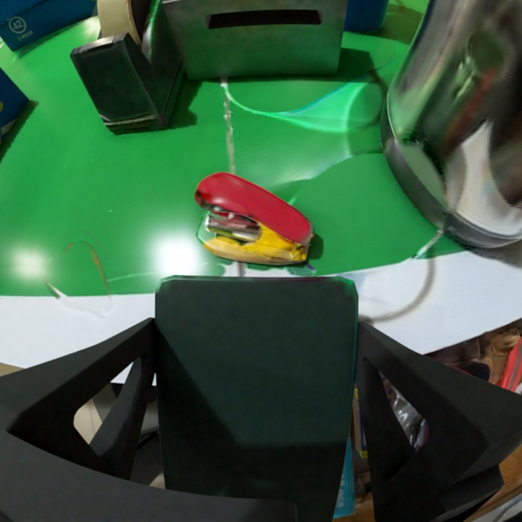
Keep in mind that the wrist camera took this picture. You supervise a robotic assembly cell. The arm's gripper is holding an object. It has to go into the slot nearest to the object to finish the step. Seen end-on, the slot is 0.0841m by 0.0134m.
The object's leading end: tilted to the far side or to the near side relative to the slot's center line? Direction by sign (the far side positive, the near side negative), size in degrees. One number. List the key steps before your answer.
If it were straight, the object would be seen about 80° from end-on
It's seen about 90° from end-on
Its rear end leans 90 - 80 = 10° to the far side, so its leading end points to the near side
Answer: -10
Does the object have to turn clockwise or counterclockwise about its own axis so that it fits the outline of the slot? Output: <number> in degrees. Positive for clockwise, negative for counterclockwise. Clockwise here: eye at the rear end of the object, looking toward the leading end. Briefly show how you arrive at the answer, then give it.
Across its leading end, its midline runs from (165, 274) to (348, 275)
Matched to the slot, that would run from (167, 274) to (349, 275)
So it's rolled about 3° clockwise
Answer: -3
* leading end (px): (256, 276)
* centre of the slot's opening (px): (263, 17)
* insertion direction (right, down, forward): [0.03, -0.94, 0.34]
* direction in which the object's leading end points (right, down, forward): [0.01, -0.98, 0.18]
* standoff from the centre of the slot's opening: 177.5 mm
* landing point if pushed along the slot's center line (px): (259, 17)
